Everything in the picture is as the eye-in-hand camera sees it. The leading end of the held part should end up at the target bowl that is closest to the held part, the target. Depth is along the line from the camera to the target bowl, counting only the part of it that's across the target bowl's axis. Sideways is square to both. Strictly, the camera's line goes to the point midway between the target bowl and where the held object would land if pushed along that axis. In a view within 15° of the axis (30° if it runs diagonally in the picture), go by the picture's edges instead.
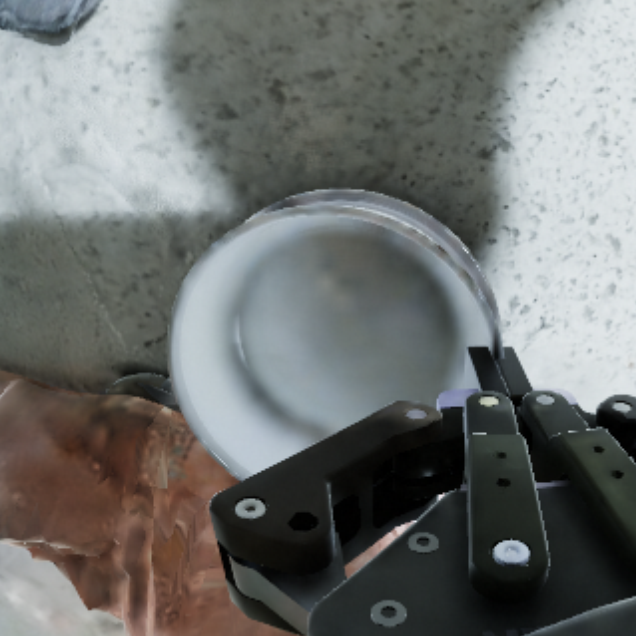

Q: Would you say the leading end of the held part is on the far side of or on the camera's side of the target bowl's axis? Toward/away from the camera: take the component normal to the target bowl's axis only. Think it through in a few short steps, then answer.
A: Leading end at x=346, y=334, target bowl at x=342, y=349
Gap along the axis ≈ 12.9 mm
Pushed straight in, it lands at x=350, y=323
Its miss has a component of 27.3 px towards the camera
Scale that way ≈ 2.23 px/mm
Offset = 27.3 / 2.23 = 12.2 mm
Answer: Camera's side
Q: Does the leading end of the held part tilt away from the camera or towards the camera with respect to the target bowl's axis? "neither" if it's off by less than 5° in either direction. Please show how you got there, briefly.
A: If it were straight, the held part would be seen about 21° from end-on
It's seen about 23° from end-on
Its rear end leans 23 - 21 = 2° away from the camera, so its leading end points towards the camera
Answer: neither
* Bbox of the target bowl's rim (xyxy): [201, 198, 493, 473]
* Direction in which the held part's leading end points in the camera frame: [0.03, -0.20, 0.98]
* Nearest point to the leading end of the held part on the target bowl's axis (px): x=338, y=361
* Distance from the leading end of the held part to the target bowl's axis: 12.3 mm
